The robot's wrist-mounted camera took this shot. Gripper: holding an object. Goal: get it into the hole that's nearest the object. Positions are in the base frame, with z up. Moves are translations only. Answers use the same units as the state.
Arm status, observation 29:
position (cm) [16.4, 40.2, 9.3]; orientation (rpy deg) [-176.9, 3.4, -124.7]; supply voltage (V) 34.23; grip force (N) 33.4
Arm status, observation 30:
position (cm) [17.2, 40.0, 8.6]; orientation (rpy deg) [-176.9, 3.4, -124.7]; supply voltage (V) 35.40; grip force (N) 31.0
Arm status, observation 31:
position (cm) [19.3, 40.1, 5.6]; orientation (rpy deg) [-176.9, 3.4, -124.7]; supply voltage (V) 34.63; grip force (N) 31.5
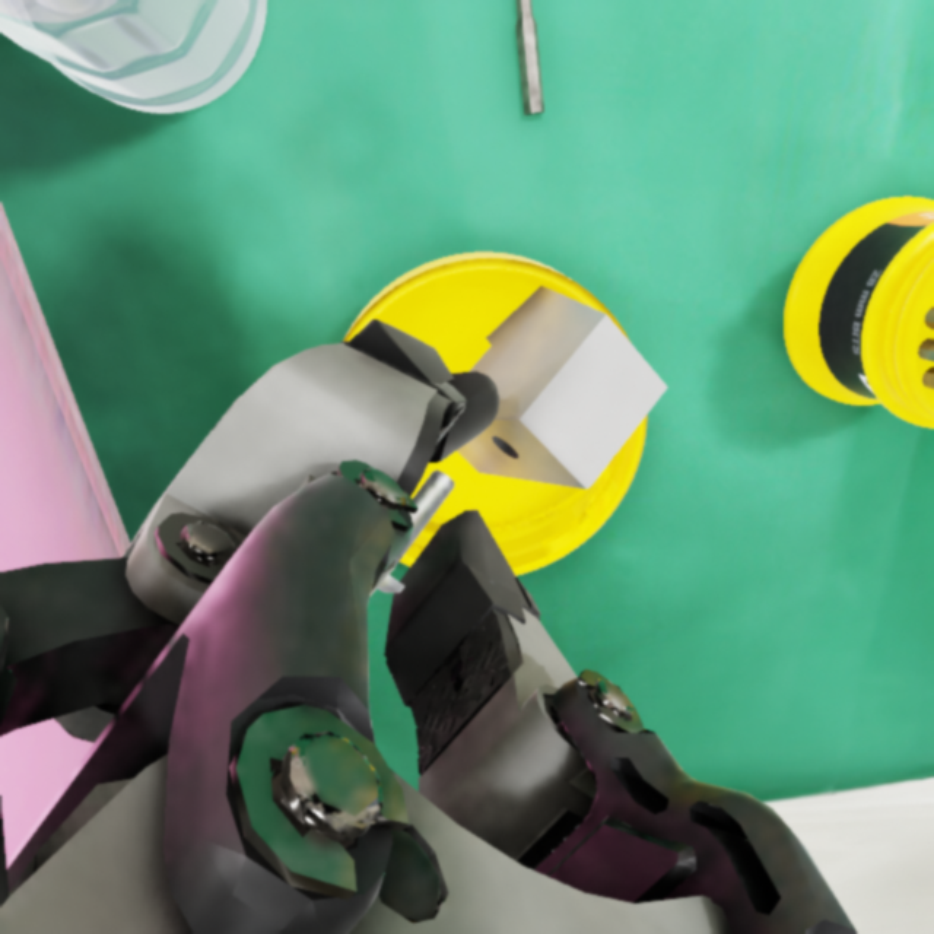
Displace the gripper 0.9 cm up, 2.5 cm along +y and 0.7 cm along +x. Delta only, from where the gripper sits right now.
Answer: [0.7, 2.5, 0.9]
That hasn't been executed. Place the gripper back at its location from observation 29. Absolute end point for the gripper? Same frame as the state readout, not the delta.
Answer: [16.4, 40.2, 9.3]
